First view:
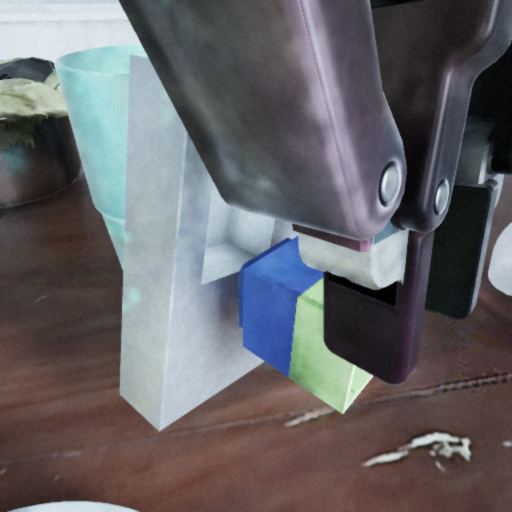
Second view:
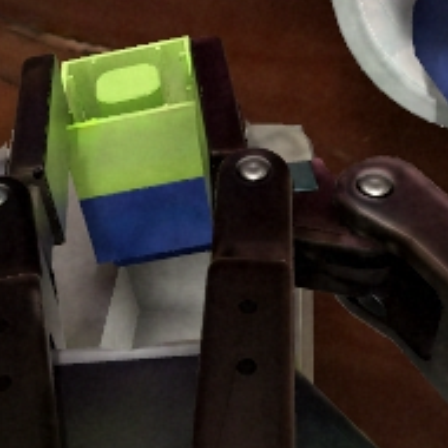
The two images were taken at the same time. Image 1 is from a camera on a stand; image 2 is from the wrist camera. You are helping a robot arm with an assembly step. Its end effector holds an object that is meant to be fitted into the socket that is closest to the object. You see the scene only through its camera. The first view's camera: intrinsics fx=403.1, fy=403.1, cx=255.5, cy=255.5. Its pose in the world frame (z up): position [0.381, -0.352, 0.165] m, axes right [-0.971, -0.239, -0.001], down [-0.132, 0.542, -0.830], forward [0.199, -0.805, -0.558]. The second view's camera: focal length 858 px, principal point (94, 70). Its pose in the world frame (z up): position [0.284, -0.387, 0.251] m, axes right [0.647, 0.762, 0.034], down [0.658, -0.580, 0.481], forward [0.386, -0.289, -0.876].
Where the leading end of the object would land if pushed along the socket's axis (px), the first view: (245, 272)
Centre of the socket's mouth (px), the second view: (178, 303)
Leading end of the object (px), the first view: (264, 282)
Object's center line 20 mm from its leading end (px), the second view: (146, 160)
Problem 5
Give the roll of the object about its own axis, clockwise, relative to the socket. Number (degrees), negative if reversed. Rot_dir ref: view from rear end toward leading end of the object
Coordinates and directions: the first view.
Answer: -12
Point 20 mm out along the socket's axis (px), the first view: (293, 246)
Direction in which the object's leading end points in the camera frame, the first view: [-0.75, -0.38, 0.54]
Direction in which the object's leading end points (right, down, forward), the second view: [0.23, 0.86, 0.46]
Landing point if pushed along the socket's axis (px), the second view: (169, 250)
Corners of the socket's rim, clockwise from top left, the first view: (213, 177), (283, 170), (267, 260), (200, 285)
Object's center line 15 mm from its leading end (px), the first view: (300, 301)
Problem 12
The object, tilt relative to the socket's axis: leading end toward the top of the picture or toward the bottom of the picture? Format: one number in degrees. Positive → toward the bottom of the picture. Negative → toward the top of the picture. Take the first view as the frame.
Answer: -1
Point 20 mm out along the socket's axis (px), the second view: (161, 240)
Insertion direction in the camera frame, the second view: [0.24, 0.85, 0.47]
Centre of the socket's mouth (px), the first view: (244, 225)
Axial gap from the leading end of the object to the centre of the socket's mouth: 9 mm
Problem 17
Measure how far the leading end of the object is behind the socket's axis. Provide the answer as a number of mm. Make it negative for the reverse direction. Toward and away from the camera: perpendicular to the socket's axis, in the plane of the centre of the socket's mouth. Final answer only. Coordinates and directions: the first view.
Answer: 13
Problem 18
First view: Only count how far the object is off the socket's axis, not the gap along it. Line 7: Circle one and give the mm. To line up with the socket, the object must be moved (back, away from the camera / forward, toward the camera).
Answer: Forward, toward the camera, 13 mm
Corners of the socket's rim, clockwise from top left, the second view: (122, 256), (254, 251), (246, 361), (96, 361)
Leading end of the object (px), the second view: (162, 224)
